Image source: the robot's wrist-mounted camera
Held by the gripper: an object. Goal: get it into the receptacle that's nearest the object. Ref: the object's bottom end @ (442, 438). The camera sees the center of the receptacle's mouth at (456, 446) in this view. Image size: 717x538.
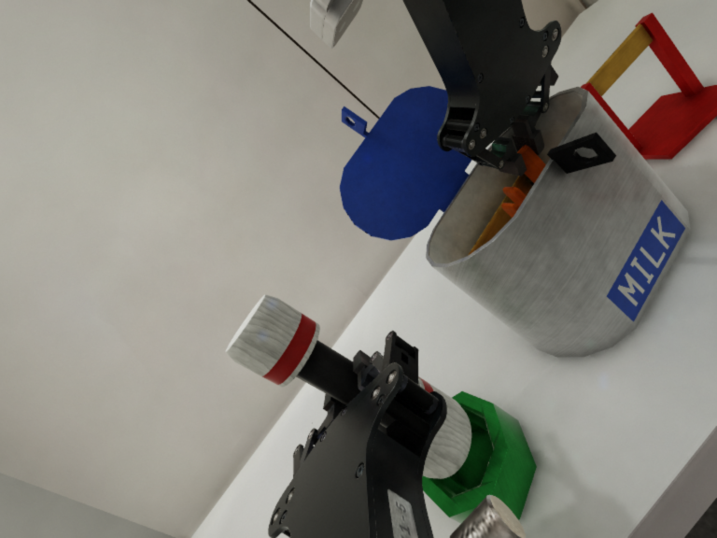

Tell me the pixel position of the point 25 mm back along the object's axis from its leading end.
(416, 422)

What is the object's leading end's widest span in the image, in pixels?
78

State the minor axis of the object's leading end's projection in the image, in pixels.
53

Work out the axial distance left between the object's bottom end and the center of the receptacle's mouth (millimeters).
17

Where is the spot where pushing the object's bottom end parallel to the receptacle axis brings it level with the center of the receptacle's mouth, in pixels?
(459, 448)

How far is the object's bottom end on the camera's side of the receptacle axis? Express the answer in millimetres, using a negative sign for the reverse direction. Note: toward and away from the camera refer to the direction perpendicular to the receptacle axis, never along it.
4

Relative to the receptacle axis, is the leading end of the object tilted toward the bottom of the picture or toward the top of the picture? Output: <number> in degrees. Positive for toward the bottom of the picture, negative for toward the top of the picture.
0

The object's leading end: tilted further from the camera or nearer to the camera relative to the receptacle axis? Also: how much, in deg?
1° further
